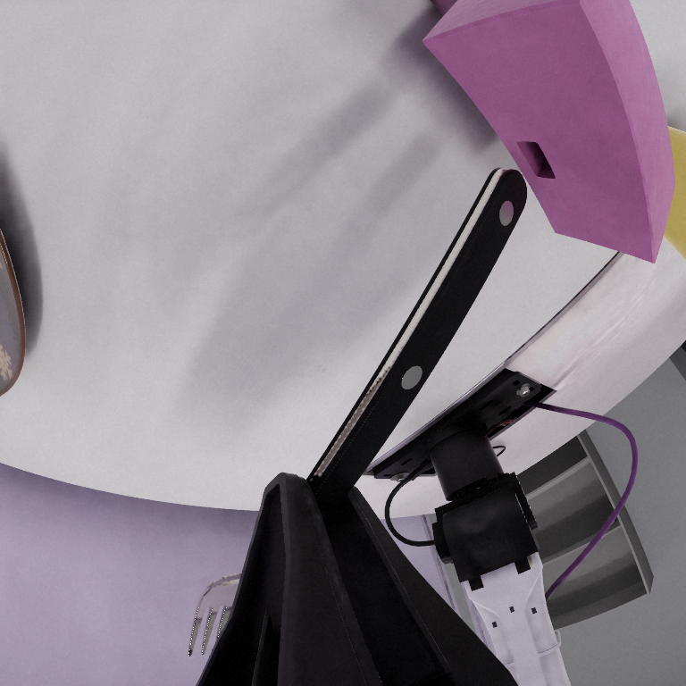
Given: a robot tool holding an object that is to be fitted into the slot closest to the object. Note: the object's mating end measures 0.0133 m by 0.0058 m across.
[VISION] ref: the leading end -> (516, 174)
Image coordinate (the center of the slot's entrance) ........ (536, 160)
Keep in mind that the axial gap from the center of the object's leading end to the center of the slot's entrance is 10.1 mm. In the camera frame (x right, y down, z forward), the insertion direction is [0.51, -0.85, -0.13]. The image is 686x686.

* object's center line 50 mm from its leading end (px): (423, 340)
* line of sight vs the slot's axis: 54°
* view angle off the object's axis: 59°
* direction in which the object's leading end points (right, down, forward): [0.51, -0.85, -0.14]
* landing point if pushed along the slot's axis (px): (529, 148)
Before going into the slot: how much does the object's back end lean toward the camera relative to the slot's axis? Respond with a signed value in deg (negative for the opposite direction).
0
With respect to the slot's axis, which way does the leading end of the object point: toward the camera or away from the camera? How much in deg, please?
0°
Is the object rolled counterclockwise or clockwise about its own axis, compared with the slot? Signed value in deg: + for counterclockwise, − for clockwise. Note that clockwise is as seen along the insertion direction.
-4
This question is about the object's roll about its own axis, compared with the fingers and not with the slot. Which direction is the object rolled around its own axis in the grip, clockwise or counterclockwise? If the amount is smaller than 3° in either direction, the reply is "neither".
clockwise
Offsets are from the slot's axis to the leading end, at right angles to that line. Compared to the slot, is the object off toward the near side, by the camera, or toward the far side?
Toward the near side, 3 mm.
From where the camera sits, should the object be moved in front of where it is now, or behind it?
behind
